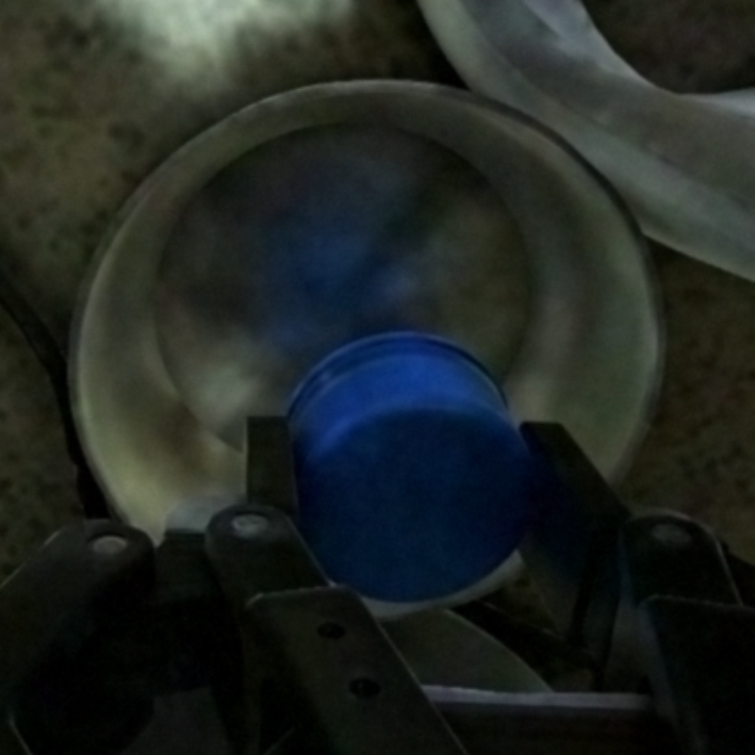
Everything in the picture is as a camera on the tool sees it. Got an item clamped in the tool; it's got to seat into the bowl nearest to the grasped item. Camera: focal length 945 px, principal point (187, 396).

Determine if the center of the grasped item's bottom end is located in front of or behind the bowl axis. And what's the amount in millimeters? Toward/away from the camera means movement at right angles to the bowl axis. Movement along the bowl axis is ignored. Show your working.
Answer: Leading end at (392, 435), bowl at (359, 387)
Gap along the axis ≈ 5.7 mm
Pushed straight in, it lands at (388, 422)
Its miss has a component of 40.6 px away from the viewer
Scale that way ≈ 4.68 px/mm
Offset = 40.6 / 4.68 = 8.7 mm
=> Behind, 8.7 mm
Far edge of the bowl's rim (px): (424, 609)
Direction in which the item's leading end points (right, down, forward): [0.06, -0.43, 0.90]
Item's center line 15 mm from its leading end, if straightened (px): (404, 475)
